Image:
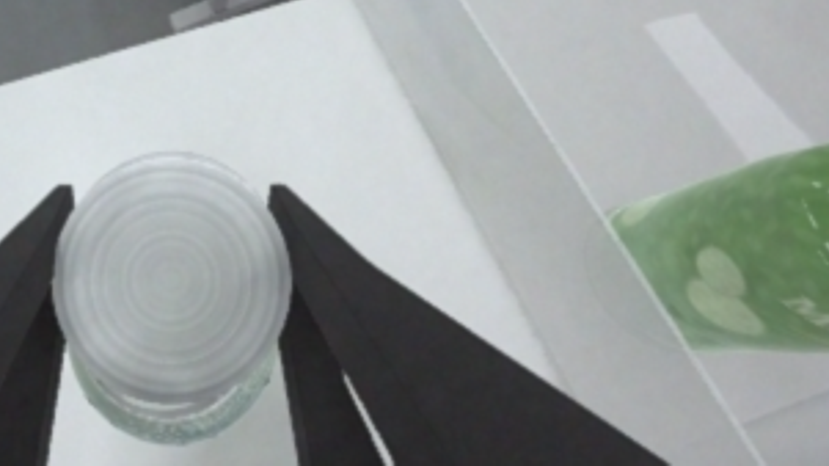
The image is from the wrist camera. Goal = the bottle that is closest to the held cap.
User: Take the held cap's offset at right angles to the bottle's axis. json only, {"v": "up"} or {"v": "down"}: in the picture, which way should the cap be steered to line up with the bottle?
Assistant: {"v": "down"}
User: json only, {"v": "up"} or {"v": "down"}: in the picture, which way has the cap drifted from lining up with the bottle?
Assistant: {"v": "up"}
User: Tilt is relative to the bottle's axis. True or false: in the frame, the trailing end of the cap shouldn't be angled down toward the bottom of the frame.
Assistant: True
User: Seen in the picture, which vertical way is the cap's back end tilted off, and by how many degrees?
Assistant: Down, 22°
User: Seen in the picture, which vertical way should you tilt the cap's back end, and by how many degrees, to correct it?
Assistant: Up, 22°
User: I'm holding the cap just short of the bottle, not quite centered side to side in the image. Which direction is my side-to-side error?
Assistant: Rightward.
